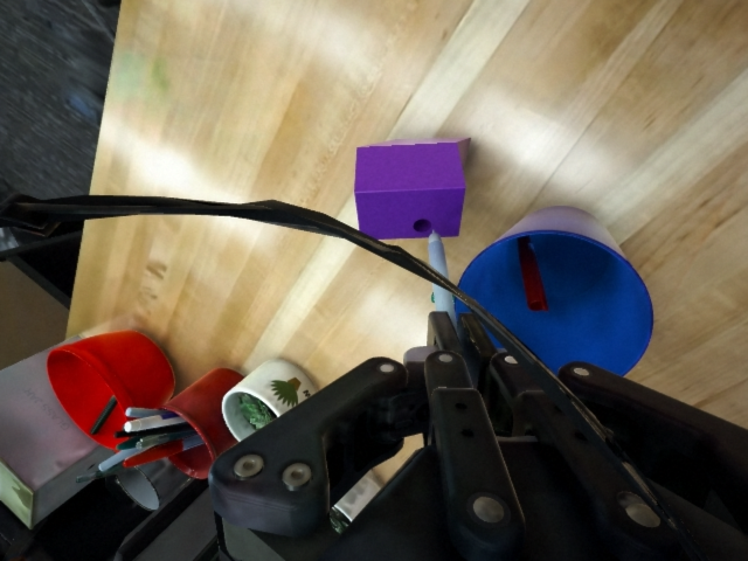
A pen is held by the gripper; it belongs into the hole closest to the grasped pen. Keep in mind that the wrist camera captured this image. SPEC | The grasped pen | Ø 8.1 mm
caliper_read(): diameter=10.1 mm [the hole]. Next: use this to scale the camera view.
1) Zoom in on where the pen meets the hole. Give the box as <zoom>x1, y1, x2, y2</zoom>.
<zoom>370, 170, 490, 290</zoom>
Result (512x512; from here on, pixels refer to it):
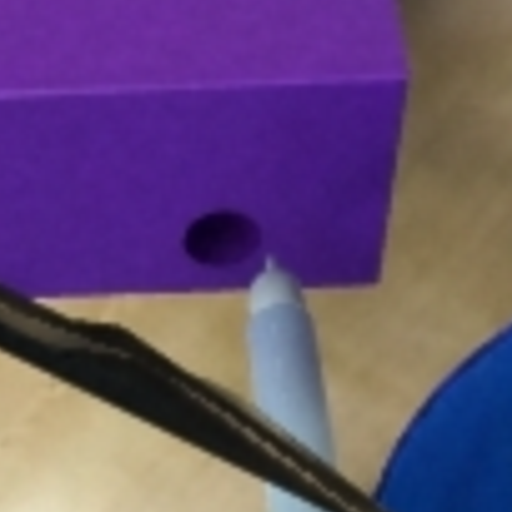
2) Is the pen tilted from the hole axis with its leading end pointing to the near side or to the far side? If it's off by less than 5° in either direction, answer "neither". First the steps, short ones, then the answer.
If it were straight, the pen would be seen about 46° from end-on
It's seen about 38° from end-on
Its tail end leans 46 - 38 = 8° to the near side, so its leading end points to the far side
Answer: Far side
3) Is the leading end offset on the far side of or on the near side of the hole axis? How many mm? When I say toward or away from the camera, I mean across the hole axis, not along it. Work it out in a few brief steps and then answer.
Leading end at (270, 257), hole at (222, 239)
Gap along the axis ≈ 7.0 mm
Pushed straight in, it lands at (266, 218)
Its miss has a component of 15.3 px to the near side
Scale that way ≈ 5.54 px/mm
Offset = 15.3 / 5.54 = 2.8 mm
Answer: Near side, 2.8 mm
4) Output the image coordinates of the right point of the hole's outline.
(261, 234)
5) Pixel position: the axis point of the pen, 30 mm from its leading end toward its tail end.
(294, 419)
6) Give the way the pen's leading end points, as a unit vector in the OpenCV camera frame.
[0.02, -0.71, 0.71]
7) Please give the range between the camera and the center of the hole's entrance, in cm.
22.8 cm
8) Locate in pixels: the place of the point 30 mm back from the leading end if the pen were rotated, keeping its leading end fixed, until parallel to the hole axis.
(292, 442)
